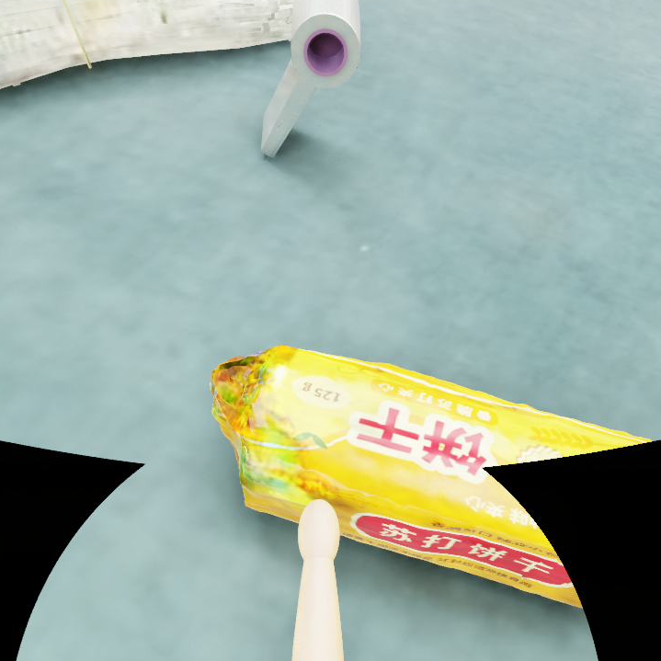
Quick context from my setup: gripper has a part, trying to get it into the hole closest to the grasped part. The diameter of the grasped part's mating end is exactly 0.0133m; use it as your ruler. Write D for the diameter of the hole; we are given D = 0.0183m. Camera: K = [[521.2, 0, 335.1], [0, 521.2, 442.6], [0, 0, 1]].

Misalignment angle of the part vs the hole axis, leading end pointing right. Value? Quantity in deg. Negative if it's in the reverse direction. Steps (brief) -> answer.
Leading end at [319, 500]
30 mm back along its center line: [318, 594]
If it were straight, that would be at [317, 594]
The difference has a component of 0.5 px right
At about 3.27 px/mm, that's 0.5 / 3.27 = 0.2 mm
Its tail end leans asin(0.2 / 30) = 0° that way
Final answer: 0
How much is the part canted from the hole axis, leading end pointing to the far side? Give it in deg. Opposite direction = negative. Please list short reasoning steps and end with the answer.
If it were straight, the part would be seen about 73° from end-on
It's seen about 72° from end-on
Its tail end leans 73 - 72 = 1° to the near side, so its leading end points to the far side
Final answer: 1
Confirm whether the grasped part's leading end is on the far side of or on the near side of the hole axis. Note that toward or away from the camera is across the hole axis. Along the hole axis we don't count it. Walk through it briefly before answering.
Leading end at [319, 500], hole at [325, 53]
Gap along the axis ≈ 228.4 mm
Pushed straight in, it lands at [324, 58]
Its miss has a component of 5.2 px to the far side
Scale that way ≈ 2.16 px/mm
Offset = 5.2 / 2.16 = 2.4 mm
Final answer: Far side
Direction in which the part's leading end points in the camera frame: [-0.01, -0.91, 0.41]
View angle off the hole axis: 30°
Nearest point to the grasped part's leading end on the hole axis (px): [320, 498]
